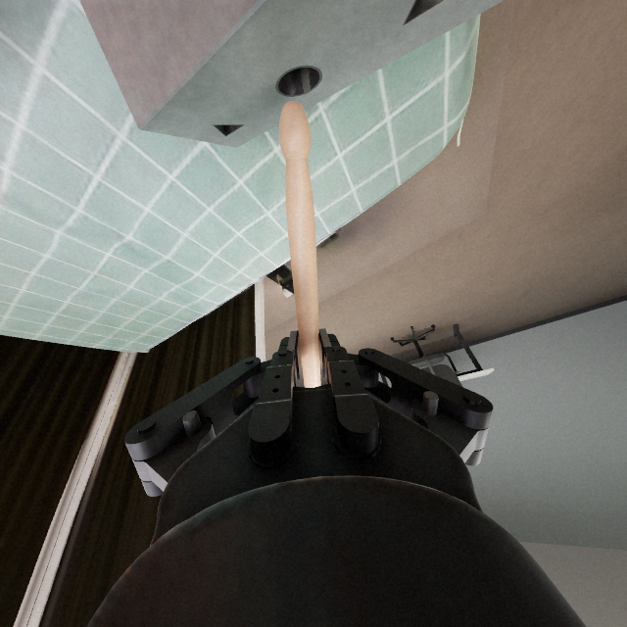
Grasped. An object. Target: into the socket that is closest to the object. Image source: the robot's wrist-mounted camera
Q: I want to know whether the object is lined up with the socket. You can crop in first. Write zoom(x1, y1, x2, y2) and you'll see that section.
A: zoom(150, 0, 410, 260)
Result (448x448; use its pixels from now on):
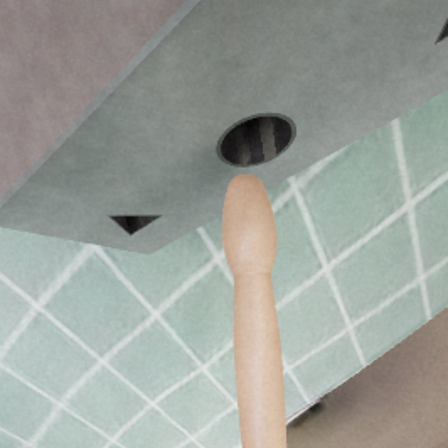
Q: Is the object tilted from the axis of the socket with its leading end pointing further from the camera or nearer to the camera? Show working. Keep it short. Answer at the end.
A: If it were straight, the object would be seen about 70° from end-on
It's seen about 75° from end-on
Its rear end leans 75 - 70 = 5° further from the camera, so its leading end points nearer to the camera
Answer: nearer
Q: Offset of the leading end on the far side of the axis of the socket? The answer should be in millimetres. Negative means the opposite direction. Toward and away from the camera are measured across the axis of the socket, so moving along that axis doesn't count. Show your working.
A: Leading end at [245, 177], socket at [256, 142]
Gap along the axis ≈ 6.4 mm
Pushed straight in, it lands at [238, 139]
Its miss has a component of 7.4 px nearer to the camera
Scale that way ≈ 2.59 px/mm
Offset = 7.4 / 2.59 = 2.9 mm
Answer: -2.9
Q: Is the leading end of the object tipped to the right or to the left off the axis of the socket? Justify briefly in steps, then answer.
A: Leading end at [245, 177]
50 mm back along its center line: [261, 398]
If it were straight, that would be at [283, 398]
The difference has a component of 22.5 px to the left
At about 3.14 px/mm, that's 22.5 / 3.14 = 7.2 mm
Its rear end leans asin(7.2 / 50) = 8° that way, so its leading end points to the right
Answer: right
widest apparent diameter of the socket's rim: 75 px
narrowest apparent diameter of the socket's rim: 44 px
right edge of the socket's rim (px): [292, 132]
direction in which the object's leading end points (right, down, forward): [-0.04, -0.84, -0.55]
